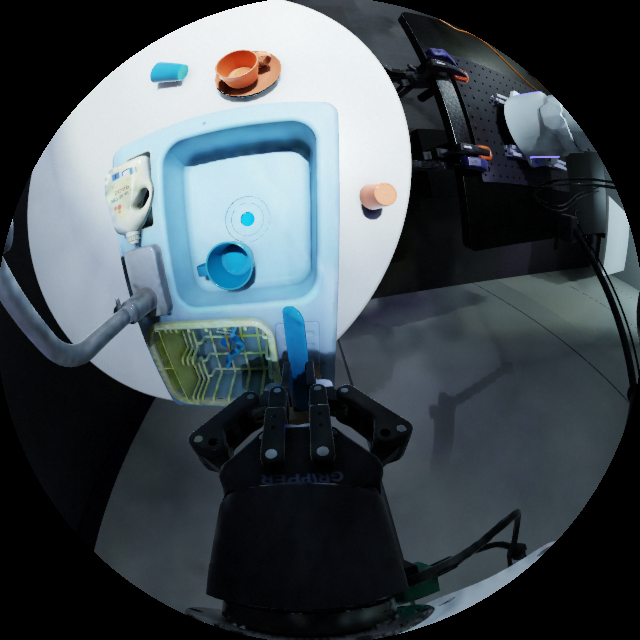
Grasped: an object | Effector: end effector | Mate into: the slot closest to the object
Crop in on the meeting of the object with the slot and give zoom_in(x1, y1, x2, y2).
zoom_in(260, 340, 360, 440)
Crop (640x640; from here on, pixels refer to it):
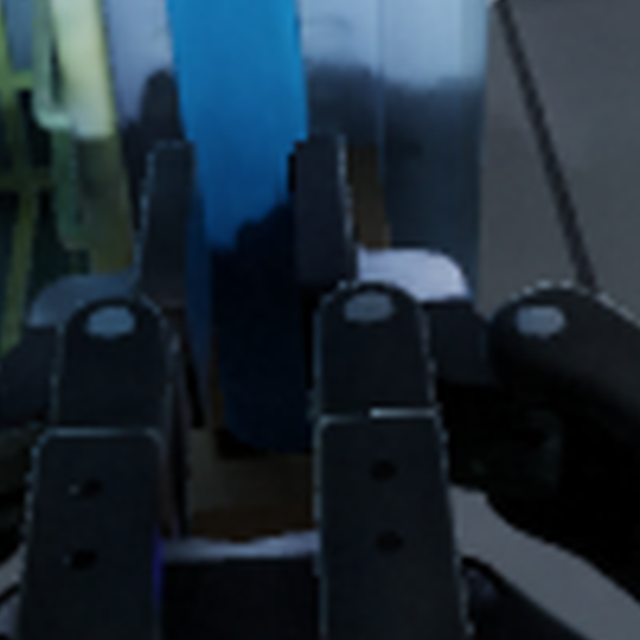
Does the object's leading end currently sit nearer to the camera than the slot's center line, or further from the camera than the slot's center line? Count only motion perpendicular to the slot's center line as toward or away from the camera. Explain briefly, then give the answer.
Leading end at (276, 447), slot at (275, 439)
Gap along the axis ≈ 2.8 mm
Pushed straight in, it lands at (278, 458)
Its miss has a component of 19.1 px nearer to the camera
Scale that way ≈ 4.79 px/mm
Offset = 19.1 / 4.79 = 4.0 mm
So: nearer
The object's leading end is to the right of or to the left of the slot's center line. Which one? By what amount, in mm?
0.1 mm right
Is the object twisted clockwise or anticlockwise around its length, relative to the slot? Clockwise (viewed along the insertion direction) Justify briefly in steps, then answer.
Across its leading end, its midline runs from (242, 442) to (311, 451)
Matched to the slot, that would run from (240, 449) to (312, 444)
So it's rolled about 17° clockwise
So: clockwise
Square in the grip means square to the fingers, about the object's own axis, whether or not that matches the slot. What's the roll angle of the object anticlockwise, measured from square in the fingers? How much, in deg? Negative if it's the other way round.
-17
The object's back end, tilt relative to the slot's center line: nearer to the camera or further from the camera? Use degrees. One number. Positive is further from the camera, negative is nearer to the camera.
9
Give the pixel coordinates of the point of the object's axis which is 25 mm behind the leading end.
(259, 318)
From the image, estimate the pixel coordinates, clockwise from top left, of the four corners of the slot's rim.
(213, 428), (335, 418), (338, 450), (213, 460)
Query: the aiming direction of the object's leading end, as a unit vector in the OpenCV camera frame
[0.06, 0.95, 0.30]
